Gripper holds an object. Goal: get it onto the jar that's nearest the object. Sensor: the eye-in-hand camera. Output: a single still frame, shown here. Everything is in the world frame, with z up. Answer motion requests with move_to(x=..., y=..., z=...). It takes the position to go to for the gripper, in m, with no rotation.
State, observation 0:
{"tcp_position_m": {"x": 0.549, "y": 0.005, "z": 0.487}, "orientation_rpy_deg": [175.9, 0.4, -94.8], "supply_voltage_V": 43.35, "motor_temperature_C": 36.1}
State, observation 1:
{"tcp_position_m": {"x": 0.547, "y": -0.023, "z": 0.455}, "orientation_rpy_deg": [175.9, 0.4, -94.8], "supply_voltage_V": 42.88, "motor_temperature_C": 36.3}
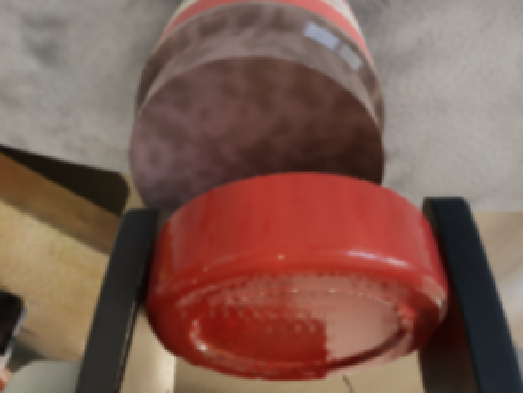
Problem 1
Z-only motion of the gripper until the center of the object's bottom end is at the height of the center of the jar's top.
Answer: move_to(x=0.547, y=-0.023, z=0.447)
